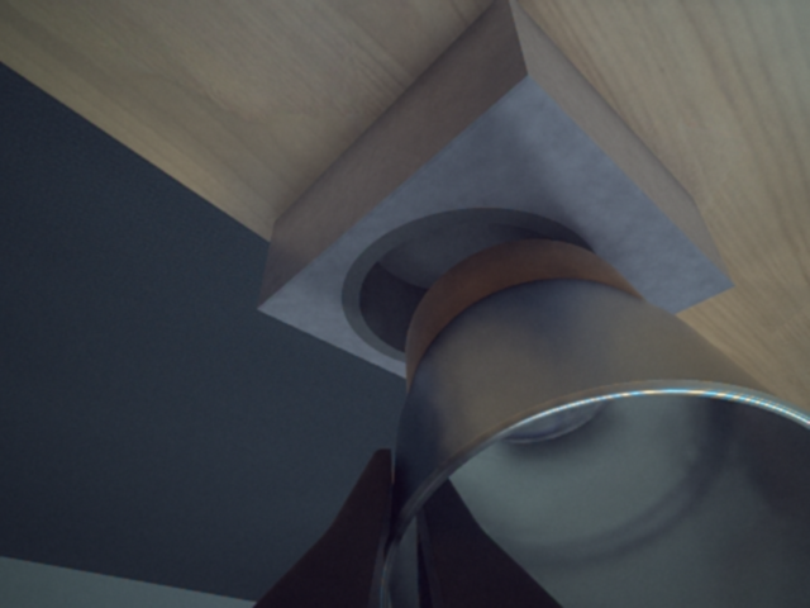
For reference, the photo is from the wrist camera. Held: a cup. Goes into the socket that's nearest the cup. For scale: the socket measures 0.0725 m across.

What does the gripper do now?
Tilt the cup's rear end 5° to the left and 28° further from the camera, pivoting on its leading end. Shift the cup 14 mm to the left and 4 mm further from the camera. Then push it straight in.
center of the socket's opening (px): (470, 304)
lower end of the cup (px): (523, 352)
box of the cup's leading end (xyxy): [405, 238, 644, 449]
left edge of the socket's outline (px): (362, 317)
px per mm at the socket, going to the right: 3.1
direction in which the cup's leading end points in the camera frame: [0.00, -0.39, 0.92]
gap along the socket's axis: 23 mm
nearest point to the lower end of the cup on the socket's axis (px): (476, 364)
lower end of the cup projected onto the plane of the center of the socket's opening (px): (514, 291)
